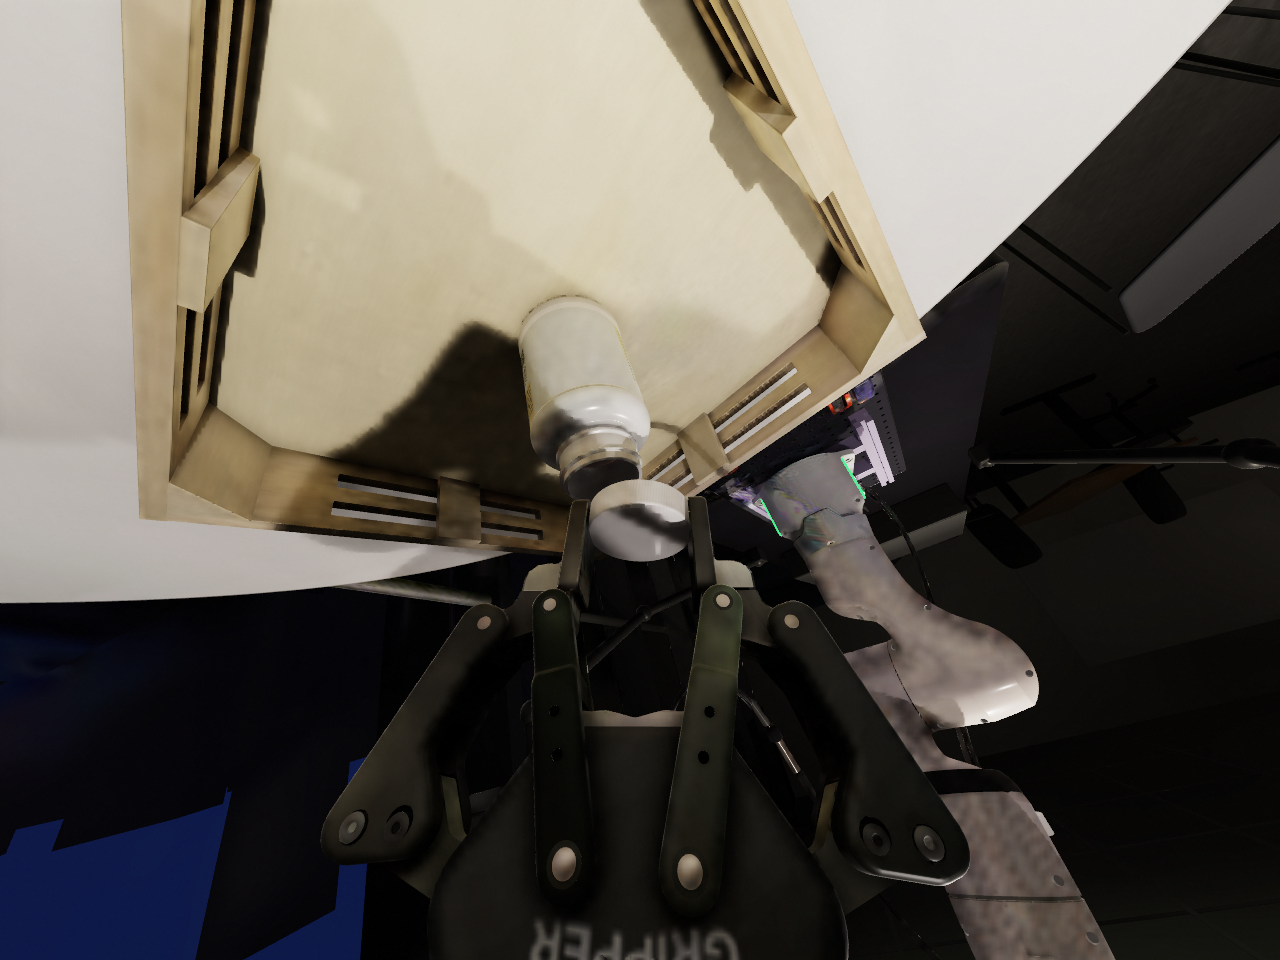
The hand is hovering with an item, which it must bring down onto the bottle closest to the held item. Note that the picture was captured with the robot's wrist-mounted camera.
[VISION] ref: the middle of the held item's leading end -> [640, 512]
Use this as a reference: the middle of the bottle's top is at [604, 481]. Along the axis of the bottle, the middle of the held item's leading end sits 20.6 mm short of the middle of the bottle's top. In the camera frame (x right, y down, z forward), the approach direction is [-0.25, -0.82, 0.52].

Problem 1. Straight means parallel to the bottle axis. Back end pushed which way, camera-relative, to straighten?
Away from the camera.

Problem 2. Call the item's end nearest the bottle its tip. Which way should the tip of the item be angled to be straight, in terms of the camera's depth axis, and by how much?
Toward the camera, 11°

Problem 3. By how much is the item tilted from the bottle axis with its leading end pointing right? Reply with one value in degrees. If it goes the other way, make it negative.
14

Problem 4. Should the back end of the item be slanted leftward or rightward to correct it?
It should be slanted rightward.

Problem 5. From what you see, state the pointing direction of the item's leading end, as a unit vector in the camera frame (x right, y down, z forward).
[0.02, -0.74, 0.67]

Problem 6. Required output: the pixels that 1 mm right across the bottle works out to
2.3

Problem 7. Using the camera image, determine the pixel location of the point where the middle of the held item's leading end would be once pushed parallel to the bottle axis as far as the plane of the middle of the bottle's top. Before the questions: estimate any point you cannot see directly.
[628, 471]

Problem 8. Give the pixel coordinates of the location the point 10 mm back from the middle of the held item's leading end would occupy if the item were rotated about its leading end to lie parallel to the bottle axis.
[646, 534]
